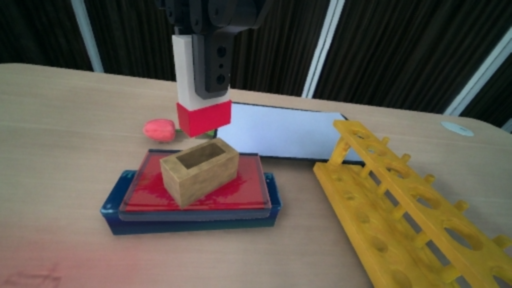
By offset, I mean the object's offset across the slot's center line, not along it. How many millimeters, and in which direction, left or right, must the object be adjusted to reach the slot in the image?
3.6 mm, left
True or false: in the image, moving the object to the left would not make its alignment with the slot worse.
True
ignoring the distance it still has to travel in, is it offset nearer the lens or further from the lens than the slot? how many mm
further from the lens, 2.1 mm
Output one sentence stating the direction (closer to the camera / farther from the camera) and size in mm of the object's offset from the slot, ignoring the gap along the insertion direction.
The object is 2.1 mm farther from the camera.
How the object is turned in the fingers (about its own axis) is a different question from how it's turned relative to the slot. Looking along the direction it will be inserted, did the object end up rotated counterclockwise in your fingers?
Yes
